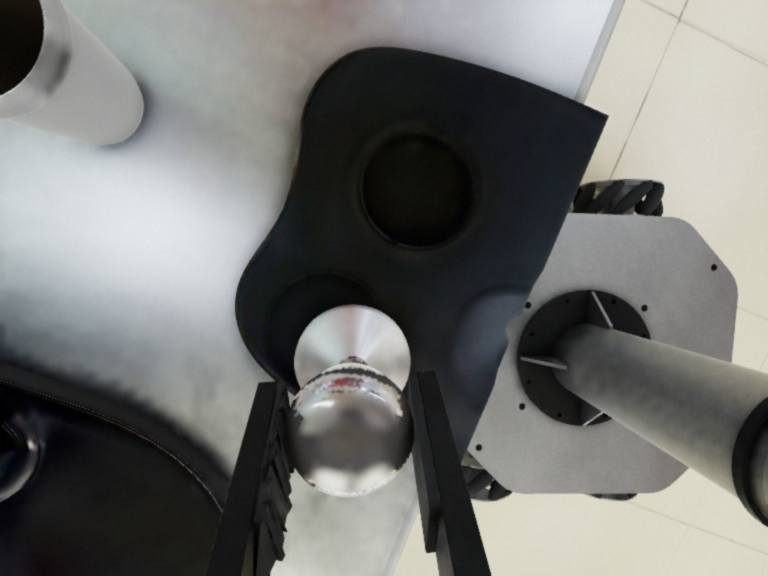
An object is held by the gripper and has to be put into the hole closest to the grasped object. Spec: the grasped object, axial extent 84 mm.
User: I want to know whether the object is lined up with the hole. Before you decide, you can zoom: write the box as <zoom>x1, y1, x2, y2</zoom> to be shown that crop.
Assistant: <zoom>120, 170, 440, 490</zoom>
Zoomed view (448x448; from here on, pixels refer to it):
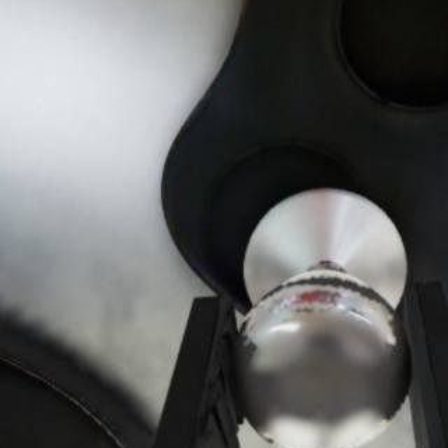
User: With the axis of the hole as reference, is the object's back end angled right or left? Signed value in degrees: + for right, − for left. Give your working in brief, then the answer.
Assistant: Leading end at (326, 266)
50 mm back along its center line: (323, 323)
If it were straight, that would be at (323, 311)
The difference has a component of 0.4 px right
At about 3.59 px/mm, that's 0.4 / 3.59 = 0.1 mm
Its back end leans asin(0.1 / 50) = 0° that way
So: 0
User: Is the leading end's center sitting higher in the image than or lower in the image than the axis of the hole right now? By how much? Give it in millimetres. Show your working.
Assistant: Leading end at (326, 266), hole at (289, 228)
Gap along the axis ≈ 11.2 mm
Pushed straight in, it lands at (326, 258)
Its miss has a component of 30.9 px down in the image
Scale that way ≈ 2.58 px/mm
Offset = 30.9 / 2.58 = 12.0 mm
So: lower, 12.0 mm
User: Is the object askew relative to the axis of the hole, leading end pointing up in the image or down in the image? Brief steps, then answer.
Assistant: Leading end at (326, 266)
50 mm back along its center line: (323, 323)
If it were straight, that would be at (323, 311)
The difference has a component of 12.2 px down in the image
At about 3.5 px/mm, that's 12.2 / 3.5 = 3.5 mm
Its back end leans asin(3.5 / 50) = 4° that way, so its leading end points up in the image
So: up
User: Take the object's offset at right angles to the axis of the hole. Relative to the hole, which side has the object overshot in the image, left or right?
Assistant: Right
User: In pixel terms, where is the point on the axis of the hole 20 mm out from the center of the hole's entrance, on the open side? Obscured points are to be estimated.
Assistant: (284, 239)
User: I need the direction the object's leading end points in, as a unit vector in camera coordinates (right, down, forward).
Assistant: [-0.06, -0.15, 0.99]
